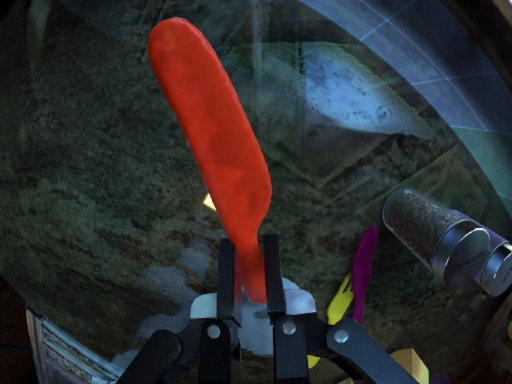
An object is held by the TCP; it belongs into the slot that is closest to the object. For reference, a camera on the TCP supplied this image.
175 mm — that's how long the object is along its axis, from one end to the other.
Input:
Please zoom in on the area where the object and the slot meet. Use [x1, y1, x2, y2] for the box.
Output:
[210, 250, 310, 350]
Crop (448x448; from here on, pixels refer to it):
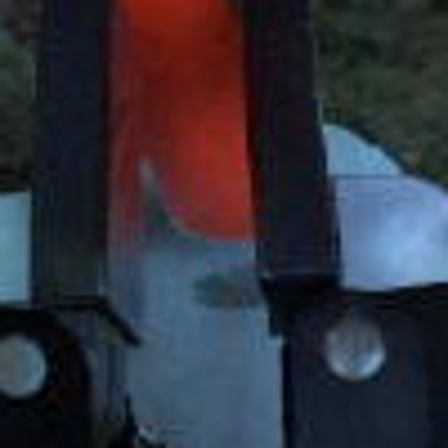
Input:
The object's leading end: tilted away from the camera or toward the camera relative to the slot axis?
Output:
Toward
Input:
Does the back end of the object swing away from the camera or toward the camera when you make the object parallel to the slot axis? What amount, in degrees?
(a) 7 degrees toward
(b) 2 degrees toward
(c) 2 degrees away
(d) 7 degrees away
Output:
b
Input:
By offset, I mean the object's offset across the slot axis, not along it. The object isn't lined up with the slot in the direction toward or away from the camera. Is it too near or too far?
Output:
Too far
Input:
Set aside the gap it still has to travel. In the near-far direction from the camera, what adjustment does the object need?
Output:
Move it nearer the camera.
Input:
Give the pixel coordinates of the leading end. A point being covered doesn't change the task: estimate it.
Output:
[241, 235]
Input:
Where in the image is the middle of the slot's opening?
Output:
[258, 285]
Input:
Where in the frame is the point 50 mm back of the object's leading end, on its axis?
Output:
[201, 109]
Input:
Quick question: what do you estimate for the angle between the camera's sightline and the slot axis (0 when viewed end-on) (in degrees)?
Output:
15 degrees
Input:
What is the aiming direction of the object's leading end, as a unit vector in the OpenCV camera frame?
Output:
[0.13, 0.70, 0.71]
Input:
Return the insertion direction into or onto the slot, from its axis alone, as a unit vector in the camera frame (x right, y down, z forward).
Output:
[0.14, 0.66, 0.74]
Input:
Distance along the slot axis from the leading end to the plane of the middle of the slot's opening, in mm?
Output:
Can't tell exactly when looking along the axis: probably 0 to 20 mm. A side view would help.
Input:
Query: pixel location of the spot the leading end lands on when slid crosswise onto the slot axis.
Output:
[256, 279]
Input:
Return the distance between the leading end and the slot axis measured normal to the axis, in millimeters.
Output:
8.1 mm
